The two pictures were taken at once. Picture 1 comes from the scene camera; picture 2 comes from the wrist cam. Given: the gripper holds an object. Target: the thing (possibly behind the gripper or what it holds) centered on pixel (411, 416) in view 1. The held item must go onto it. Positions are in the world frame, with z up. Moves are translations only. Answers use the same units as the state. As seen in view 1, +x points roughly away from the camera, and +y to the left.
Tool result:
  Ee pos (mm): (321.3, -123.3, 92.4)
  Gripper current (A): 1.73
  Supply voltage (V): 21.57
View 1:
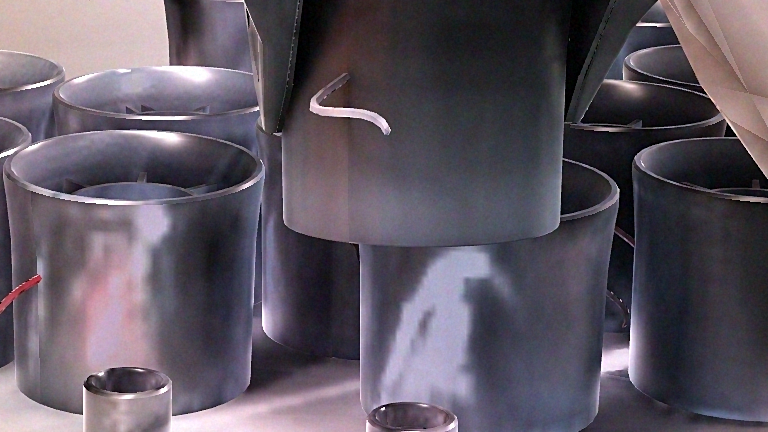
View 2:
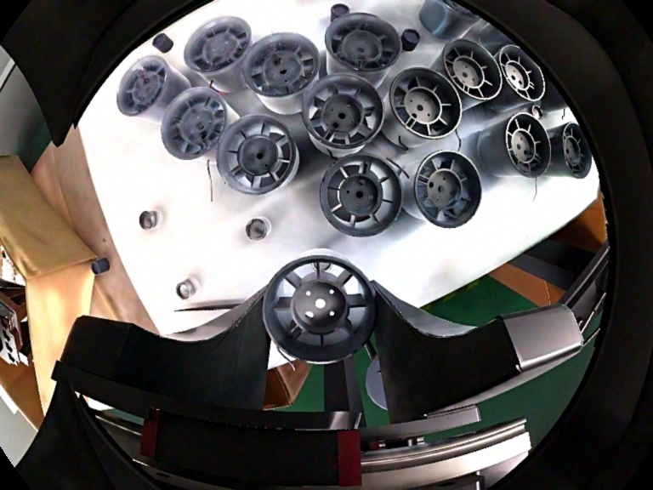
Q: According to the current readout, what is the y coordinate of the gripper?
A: -123.3 mm

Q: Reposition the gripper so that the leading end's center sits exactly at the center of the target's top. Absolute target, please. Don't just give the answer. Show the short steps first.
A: Now at (321.3, -123.3, 92.4)
Move by (5.8, 0.3, -41.3)
x: 321.3 + 5.8 = 327.1
y: -123.3 + 0.3 = -123.0
z: 92.4 - 41.3 = 51.1
Answer: (327.1, -123.0, 51.1)

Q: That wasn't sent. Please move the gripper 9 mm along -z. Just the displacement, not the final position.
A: (0.0, 0.0, -9.0)
